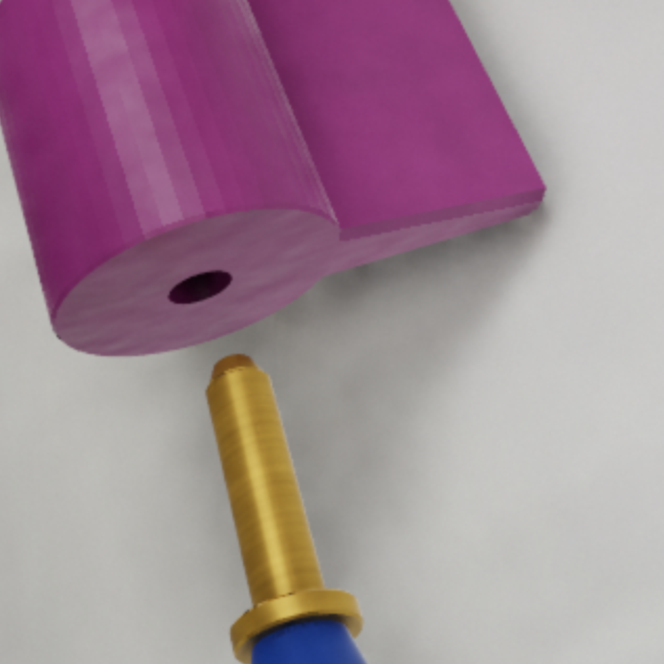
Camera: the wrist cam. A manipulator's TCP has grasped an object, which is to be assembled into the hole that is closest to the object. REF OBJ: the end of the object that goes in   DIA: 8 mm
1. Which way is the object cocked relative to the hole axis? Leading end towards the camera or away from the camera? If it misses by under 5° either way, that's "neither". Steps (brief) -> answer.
If it were straight, the object would be seen about 71° from end-on
It's seen about 61° from end-on
Its tail end leans 71 - 61 = 10° towards the camera, so its leading end points away from the camera
=> Away
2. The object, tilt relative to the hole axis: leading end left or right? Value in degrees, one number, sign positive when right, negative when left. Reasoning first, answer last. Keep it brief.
Leading end at (232, 363)
30 mm back along its center line: (292, 612)
If it were straight, that would be at (317, 618)
The difference has a component of 21.4 px left
At about 9.35 px/mm, that's 21.4 / 9.35 = 2.3 mm
Its tail end leans asin(2.3 / 30) = 4° that way, so its leading end points right
=> 4
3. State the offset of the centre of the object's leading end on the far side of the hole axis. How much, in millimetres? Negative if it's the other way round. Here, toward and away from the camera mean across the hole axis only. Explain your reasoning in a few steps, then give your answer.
Leading end at (232, 363), hole at (200, 287)
Gap along the axis ≈ 12.5 mm
Pushed straight in, it lands at (202, 271)
Its miss has a component of 14.5 px towards the camera
Scale that way ≈ 3.09 px/mm
Offset = 14.5 / 3.09 = 4.7 mm
=> -4.7
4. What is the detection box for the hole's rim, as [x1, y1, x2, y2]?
[168, 270, 232, 304]
